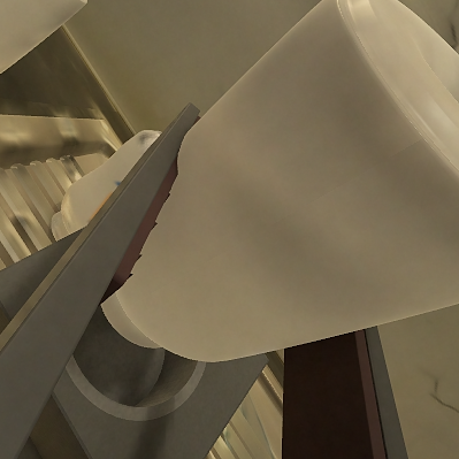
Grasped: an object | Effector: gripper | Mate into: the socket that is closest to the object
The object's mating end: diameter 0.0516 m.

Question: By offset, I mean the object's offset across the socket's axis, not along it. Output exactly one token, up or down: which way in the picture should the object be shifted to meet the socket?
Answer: down

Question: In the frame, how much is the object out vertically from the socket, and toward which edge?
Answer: 7.4 mm, toward the top edge

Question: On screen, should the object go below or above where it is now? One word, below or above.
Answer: below

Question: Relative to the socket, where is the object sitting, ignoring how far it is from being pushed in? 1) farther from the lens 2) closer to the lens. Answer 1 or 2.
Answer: 2

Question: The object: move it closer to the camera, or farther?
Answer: Farther
